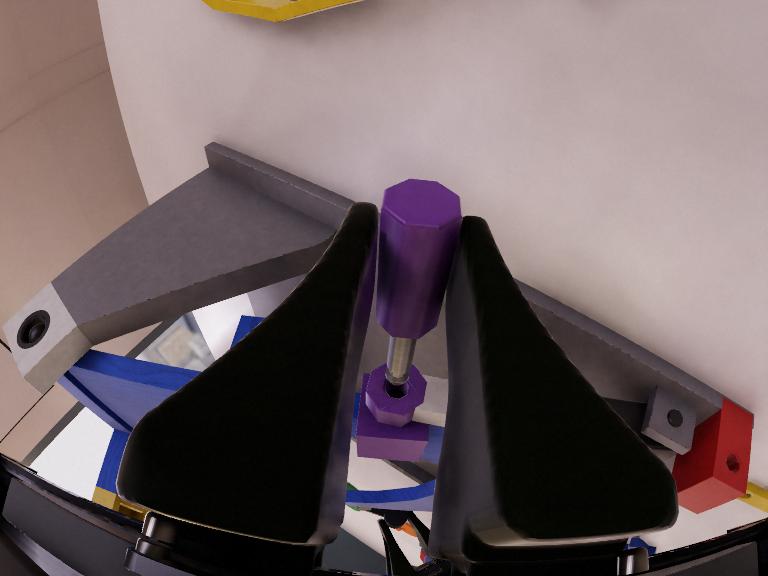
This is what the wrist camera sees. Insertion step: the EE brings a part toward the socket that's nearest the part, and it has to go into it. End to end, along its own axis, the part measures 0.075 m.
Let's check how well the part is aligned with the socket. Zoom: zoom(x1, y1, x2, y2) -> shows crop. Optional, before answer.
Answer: zoom(340, 320, 450, 430)
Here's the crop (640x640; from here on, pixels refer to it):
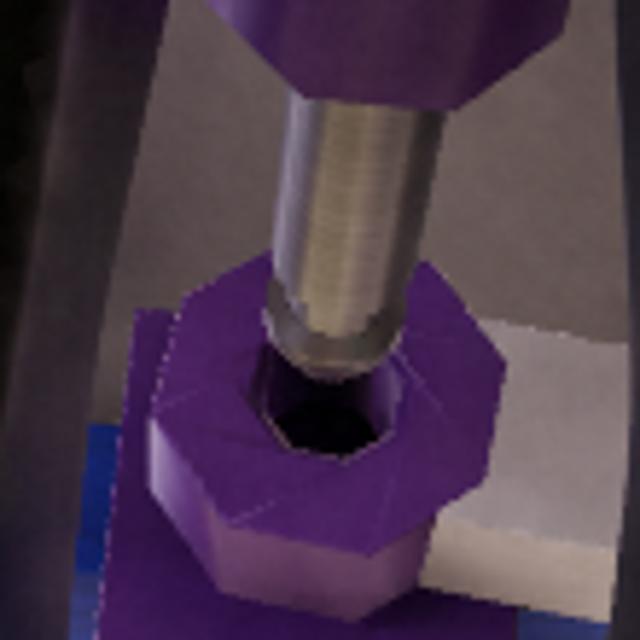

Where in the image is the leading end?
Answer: (328, 351)

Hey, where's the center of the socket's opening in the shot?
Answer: (332, 390)

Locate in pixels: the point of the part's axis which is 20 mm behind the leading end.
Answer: (356, 174)

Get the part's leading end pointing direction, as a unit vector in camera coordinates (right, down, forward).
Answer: [-0.04, 0.65, 0.76]

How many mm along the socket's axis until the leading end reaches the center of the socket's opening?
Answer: 11.8 mm

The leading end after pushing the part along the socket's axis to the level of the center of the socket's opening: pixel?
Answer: (317, 439)

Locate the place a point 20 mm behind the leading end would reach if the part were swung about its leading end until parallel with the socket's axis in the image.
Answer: (352, 167)

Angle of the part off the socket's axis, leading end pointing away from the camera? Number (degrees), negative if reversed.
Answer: 1

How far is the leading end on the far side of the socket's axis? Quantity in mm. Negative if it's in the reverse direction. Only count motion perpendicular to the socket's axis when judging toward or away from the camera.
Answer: -3.6

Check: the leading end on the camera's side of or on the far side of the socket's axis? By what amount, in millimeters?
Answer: 3.6 mm to the camera's side
